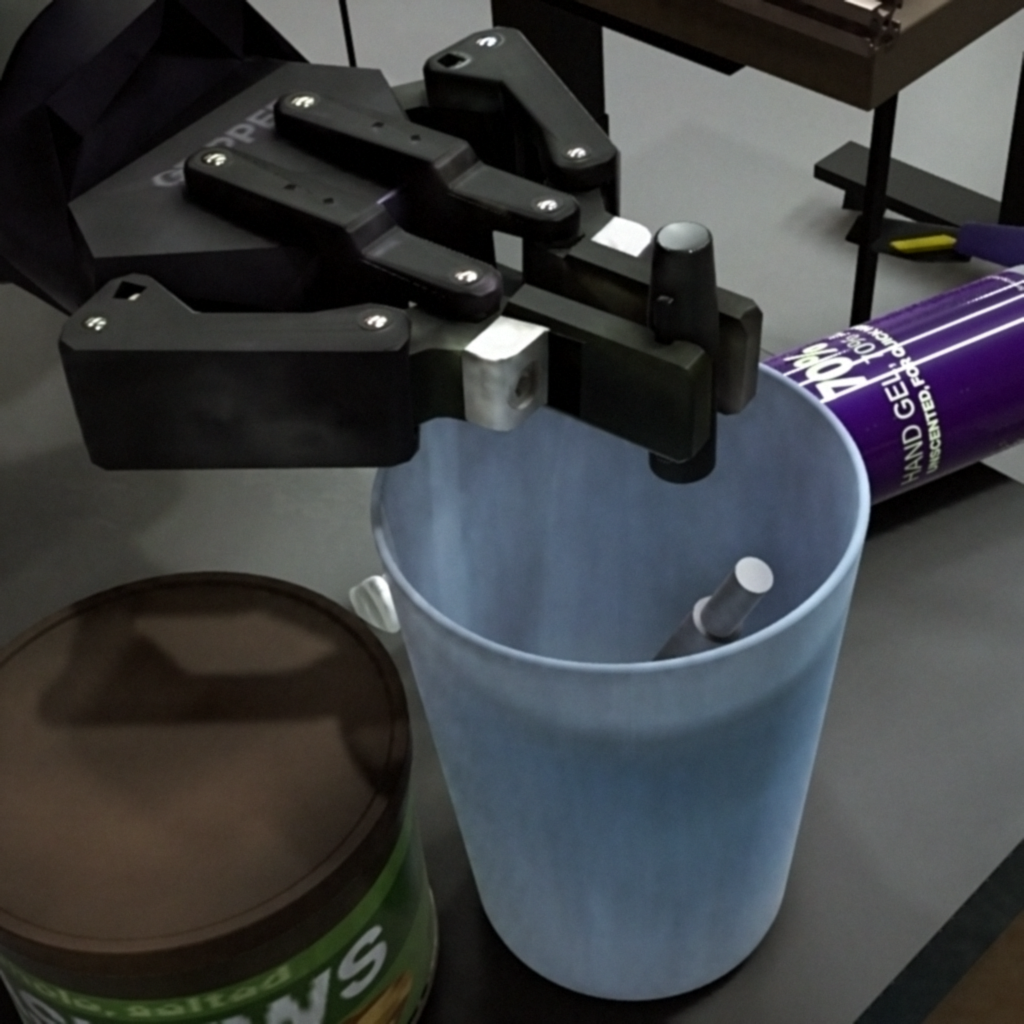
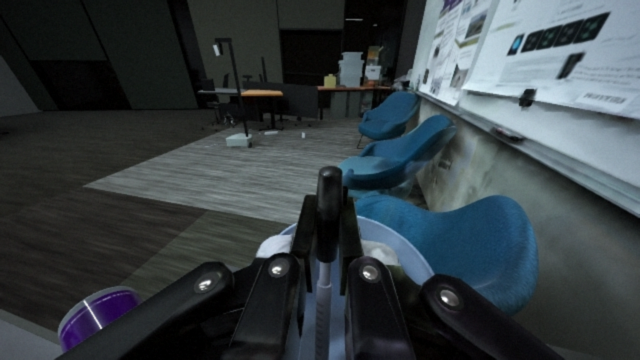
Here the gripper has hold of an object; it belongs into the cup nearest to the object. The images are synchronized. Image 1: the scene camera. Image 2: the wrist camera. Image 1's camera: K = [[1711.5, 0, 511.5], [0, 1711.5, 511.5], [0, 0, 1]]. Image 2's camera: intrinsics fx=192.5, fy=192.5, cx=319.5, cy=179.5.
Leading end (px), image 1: (682, 462)
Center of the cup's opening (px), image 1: (617, 485)
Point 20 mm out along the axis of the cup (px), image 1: (614, 400)
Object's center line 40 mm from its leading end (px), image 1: (683, 284)
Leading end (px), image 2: (326, 253)
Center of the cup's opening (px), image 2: (343, 271)
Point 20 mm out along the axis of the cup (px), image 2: (346, 243)
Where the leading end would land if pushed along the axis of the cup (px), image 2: (326, 256)
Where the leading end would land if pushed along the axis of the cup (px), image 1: (682, 472)
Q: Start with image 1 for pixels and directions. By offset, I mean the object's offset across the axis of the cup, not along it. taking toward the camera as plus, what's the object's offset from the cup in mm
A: -3.2 mm
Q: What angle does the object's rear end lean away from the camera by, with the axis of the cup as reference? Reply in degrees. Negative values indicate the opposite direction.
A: -1
